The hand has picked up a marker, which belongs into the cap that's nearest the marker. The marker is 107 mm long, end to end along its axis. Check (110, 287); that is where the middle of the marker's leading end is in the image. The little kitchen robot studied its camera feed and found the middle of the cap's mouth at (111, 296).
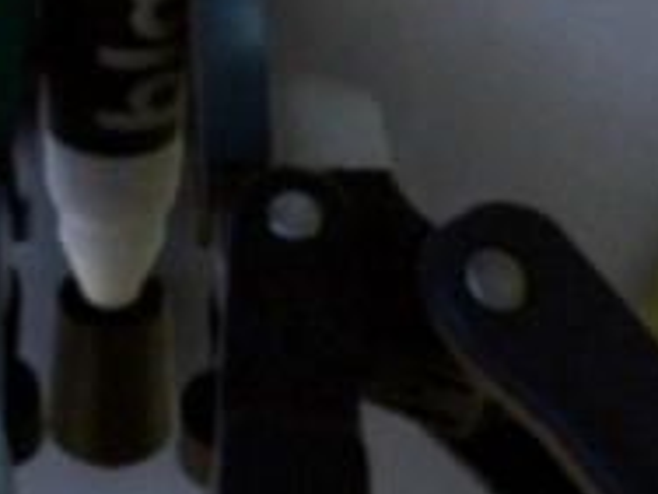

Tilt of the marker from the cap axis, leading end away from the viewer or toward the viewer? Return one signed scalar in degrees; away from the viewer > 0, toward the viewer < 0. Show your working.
If it were straight, the marker would be seen about 53° from end-on
It's seen about 48° from end-on
Its back end leans 53 - 48 = 5° toward the viewer, so its leading end points away from the viewer
Final answer: 5
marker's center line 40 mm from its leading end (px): (114, 41)
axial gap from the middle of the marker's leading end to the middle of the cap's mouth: 2.7 mm
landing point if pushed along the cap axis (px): (110, 303)
